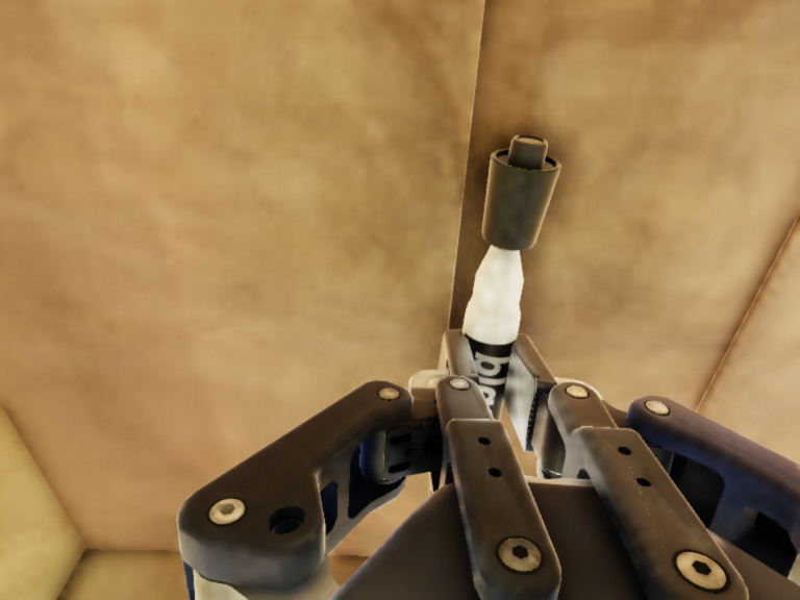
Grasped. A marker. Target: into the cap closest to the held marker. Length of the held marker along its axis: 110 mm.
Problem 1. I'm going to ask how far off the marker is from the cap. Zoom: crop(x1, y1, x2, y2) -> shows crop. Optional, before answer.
crop(400, 160, 630, 390)
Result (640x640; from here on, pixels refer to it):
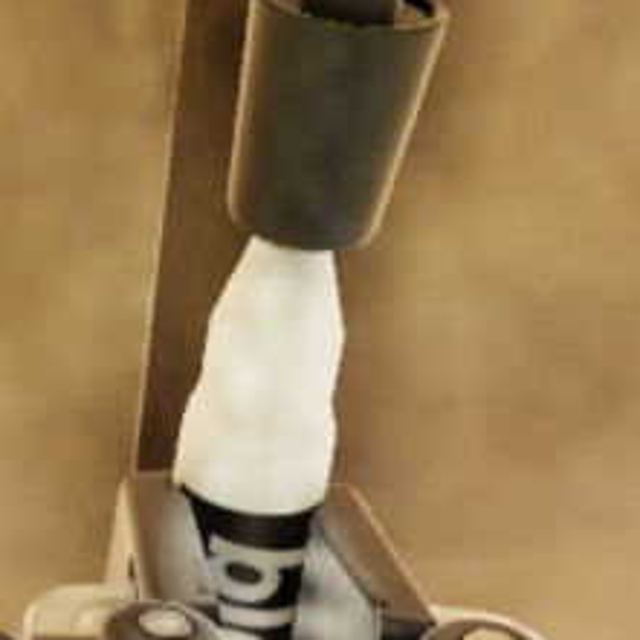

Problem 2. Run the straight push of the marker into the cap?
No. Swing the marker's rear end 2 deg left and 8 deg away from the camera, pivoting on its leading end. Move the marker 2.3 mm towards the camera. Then slide it straight in.
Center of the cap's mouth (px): [301, 214]
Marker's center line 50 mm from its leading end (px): [221, 629]
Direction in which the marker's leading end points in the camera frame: [0.08, -0.90, -0.44]
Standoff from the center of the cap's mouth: 4.2 mm
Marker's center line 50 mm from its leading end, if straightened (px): [213, 592]
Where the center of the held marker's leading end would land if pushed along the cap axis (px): [300, 204]
